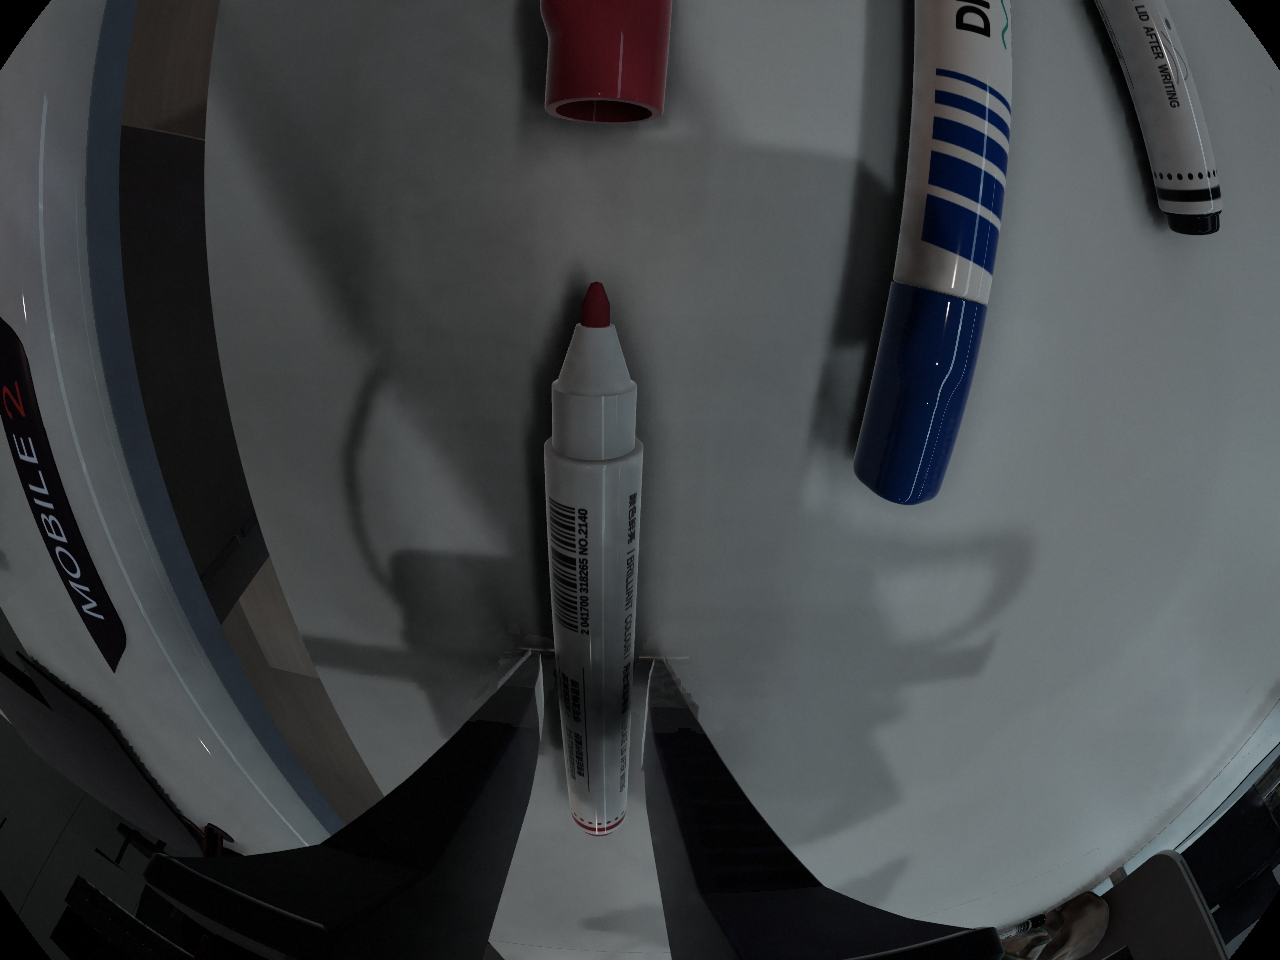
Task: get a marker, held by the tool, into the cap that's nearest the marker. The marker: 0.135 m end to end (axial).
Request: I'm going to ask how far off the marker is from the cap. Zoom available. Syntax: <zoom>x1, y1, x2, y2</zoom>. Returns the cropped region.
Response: <zoom>380, 40, 850, 510</zoom>
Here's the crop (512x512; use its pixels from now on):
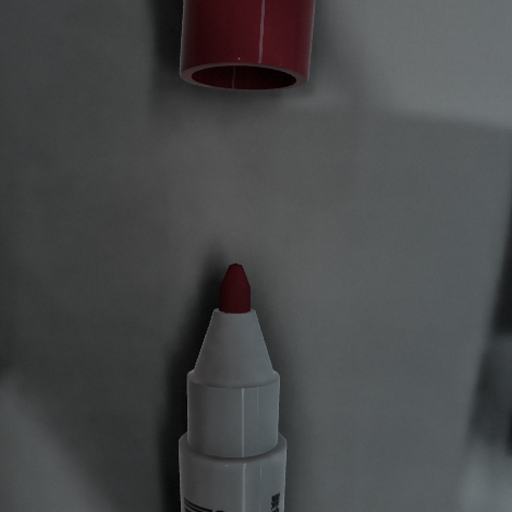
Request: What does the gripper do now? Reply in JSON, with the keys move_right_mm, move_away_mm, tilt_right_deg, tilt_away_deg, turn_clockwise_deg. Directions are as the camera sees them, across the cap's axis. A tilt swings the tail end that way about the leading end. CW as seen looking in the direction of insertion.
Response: {"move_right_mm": -0.3, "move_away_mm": -1.8, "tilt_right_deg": -1, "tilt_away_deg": 0, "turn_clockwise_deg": 0}
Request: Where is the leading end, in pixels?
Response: [235, 263]
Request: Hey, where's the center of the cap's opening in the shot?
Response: [243, 78]
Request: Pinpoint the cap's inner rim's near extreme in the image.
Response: [244, 65]
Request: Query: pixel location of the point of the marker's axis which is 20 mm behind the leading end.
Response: [232, 415]
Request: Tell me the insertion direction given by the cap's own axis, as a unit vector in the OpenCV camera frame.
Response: [0.06, -0.90, -0.44]
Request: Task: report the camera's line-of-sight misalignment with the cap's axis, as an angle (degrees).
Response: 76 degrees
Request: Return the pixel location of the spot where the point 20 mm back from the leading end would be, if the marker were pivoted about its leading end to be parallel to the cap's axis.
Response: [230, 414]
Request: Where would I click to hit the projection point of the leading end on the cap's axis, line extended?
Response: [233, 264]
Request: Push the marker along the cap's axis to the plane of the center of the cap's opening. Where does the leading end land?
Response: [246, 81]
